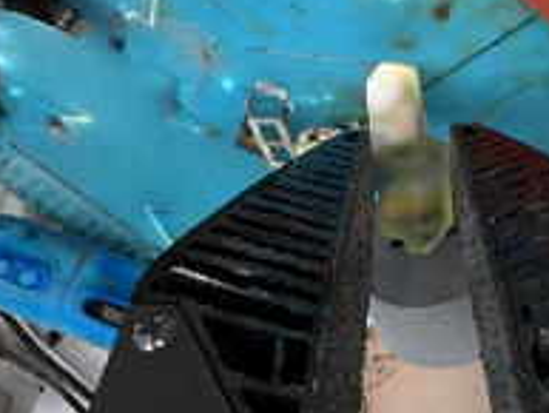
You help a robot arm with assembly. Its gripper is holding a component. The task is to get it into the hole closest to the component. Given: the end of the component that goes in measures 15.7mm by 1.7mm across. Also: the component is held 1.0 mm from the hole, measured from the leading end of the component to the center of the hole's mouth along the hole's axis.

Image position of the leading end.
(423, 252)
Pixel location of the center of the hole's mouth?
(425, 237)
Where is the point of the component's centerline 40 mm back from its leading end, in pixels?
(385, 88)
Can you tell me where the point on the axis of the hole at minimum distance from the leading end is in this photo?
(424, 233)
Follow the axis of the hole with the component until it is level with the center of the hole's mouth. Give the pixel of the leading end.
(424, 255)
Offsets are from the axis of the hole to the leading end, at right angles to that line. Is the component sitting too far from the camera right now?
No
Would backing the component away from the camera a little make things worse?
No
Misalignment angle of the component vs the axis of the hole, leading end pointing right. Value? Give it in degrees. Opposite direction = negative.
-5
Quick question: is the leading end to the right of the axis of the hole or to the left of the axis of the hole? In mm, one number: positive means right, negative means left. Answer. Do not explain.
-1.5
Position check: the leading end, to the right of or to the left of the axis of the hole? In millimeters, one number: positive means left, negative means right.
+1.5
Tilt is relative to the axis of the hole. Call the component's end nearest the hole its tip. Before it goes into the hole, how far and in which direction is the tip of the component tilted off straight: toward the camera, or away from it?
6° toward the camera
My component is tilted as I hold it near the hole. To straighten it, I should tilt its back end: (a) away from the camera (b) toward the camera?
b
